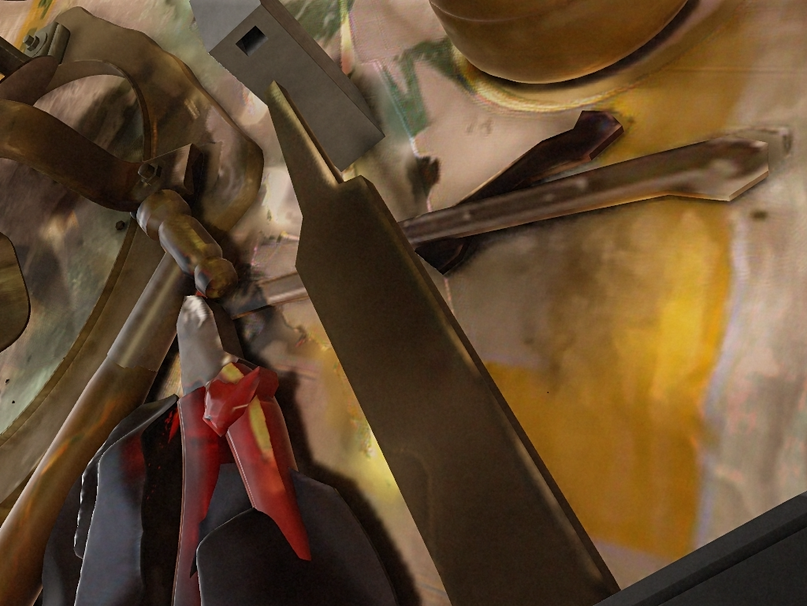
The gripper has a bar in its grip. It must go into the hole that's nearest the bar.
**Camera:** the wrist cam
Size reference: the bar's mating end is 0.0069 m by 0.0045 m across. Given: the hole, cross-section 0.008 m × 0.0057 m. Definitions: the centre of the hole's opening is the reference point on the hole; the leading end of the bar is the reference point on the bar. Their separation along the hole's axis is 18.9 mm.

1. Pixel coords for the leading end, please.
(274, 90)
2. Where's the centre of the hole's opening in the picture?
(251, 41)
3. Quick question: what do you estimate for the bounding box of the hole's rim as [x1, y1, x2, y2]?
[235, 25, 268, 56]
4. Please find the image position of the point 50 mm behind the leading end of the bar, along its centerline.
(328, 206)
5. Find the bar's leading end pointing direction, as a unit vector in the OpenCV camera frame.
[-0.37, -0.73, 0.57]
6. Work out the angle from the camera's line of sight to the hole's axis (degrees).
30.6°
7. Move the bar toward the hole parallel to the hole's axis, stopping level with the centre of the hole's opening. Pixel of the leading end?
(258, 54)
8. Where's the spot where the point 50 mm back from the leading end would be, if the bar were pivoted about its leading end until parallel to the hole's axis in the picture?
(326, 209)
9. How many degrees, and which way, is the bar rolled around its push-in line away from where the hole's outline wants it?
5.5° counterclockwise.
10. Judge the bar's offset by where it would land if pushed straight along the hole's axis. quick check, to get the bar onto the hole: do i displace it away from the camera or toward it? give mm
toward the camera, 5 mm
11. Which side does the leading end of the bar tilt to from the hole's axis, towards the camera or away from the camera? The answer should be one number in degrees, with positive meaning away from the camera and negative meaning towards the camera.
0.7
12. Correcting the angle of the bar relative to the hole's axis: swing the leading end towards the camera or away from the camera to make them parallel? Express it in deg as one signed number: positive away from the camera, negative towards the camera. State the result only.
-0.7
